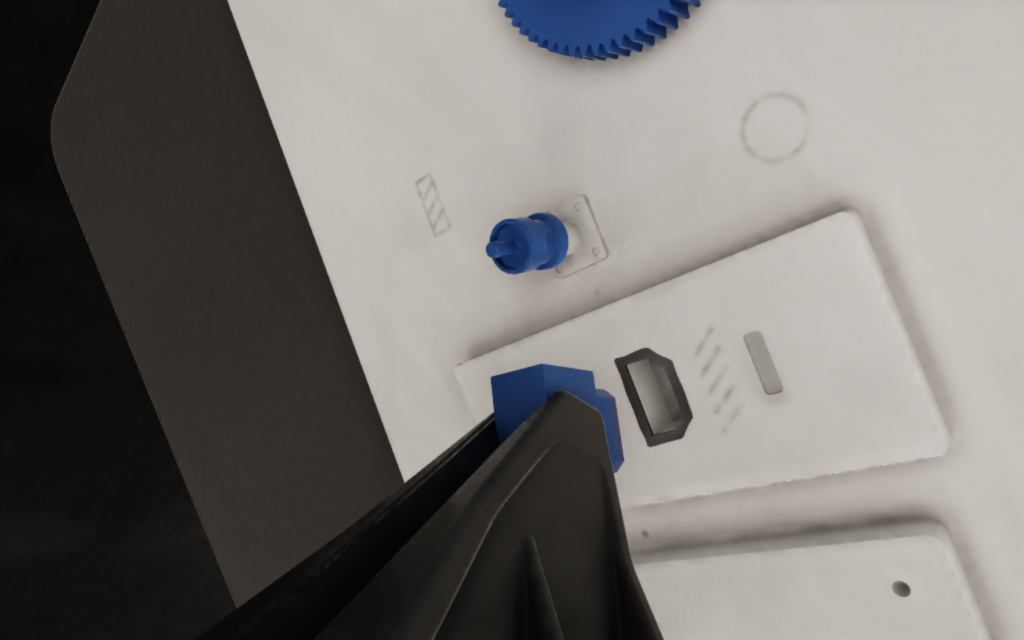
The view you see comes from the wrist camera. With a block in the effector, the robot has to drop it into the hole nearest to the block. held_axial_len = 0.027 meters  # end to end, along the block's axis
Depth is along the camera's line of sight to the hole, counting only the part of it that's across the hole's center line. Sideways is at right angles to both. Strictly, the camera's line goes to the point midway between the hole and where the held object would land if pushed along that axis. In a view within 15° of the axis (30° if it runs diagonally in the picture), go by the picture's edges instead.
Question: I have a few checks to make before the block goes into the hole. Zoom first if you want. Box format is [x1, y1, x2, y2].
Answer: [560, 310, 770, 520]
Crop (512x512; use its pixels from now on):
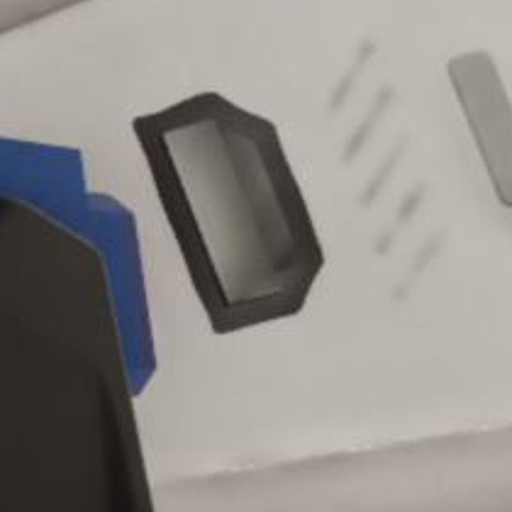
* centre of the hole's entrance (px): [233, 209]
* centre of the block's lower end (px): [104, 297]
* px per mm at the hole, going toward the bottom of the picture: 10.3
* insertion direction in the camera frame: [0.60, -0.18, 0.78]
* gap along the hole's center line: 32 mm
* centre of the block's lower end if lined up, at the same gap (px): [68, 311]
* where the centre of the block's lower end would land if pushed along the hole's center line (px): [266, 195]
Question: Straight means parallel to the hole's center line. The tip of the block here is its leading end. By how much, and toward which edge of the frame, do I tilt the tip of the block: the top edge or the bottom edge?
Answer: 16° toward the top edge
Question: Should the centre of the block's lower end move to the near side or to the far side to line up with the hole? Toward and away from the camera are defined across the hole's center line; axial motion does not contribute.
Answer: far side
